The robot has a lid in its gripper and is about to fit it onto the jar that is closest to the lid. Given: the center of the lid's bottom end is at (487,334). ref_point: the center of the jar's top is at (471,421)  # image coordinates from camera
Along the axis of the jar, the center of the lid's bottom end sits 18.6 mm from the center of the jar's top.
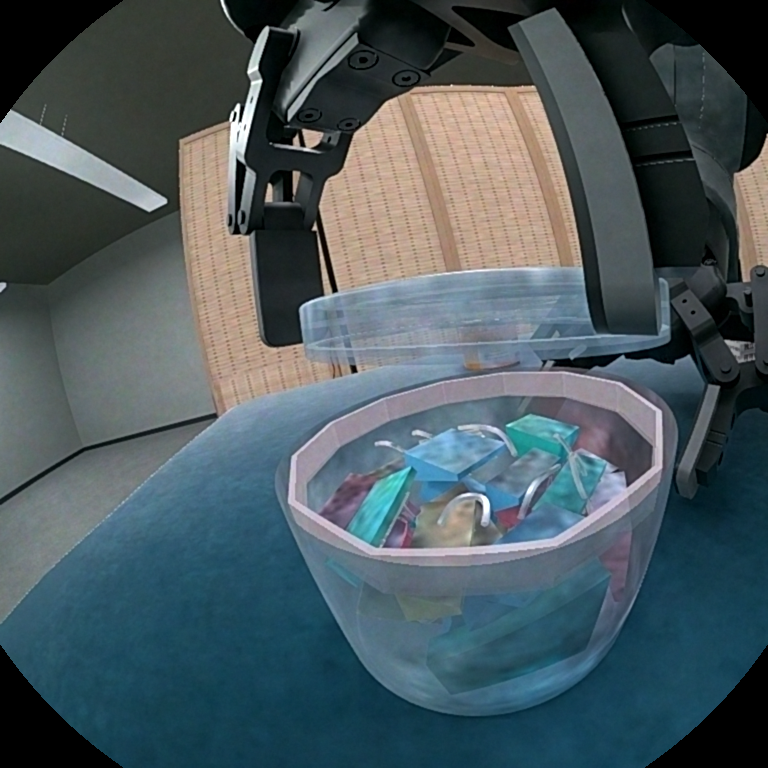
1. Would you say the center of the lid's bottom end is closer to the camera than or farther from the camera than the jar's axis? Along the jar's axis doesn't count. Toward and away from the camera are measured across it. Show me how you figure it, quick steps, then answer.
Bottom at (487,334), jar at (471,421)
Gap along the axis ≈ 18.6 mm
Pushed straight on, it lands at (496,395)
Its miss has a component of 22.0 px farther from the camera
Scale that way ≈ 1.21 px/mm
Offset = 22.0 / 1.21 = 18.2 mm
=> Farther
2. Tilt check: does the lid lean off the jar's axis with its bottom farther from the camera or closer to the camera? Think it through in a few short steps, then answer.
If it were straight, the lid would be seen about 83° from end-on
It's seen about 86° from end-on
Its tail end leans 86 - 83 = 3° farther from the camera, so its bottom points closer to the camera
=> Closer
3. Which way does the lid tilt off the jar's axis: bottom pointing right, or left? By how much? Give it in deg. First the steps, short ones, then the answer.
Bottom at (487,334)
10 mm back along its center line: (484,299)
If it were straight, that would be at (480,299)
The difference has a component of 3.5 px right
At about 3.45 px/mm, that's 3.5 / 3.45 = 1.0 mm
Its tail end leans asin(1.0 / 10) = 6° that way, so its bottom points left
=> Left, 6°
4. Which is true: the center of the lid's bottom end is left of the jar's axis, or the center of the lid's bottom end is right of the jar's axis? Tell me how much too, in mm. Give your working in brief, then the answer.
Bottom at (487,334), jar at (471,421)
Gap along the axis ≈ 18.6 mm
Pushed straight on, it lands at (496,395)
Its miss has a component of 27.7 px right
Scale that way ≈ 3.6 px/mm
Offset = 27.7 / 3.6 = 7.7 mm
=> Right, 7.7 mm
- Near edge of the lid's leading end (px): (508,361)
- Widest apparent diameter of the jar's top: 380 px
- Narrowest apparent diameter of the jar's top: 179 px
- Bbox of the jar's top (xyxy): [287, 371, 663, 556]
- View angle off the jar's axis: 69°
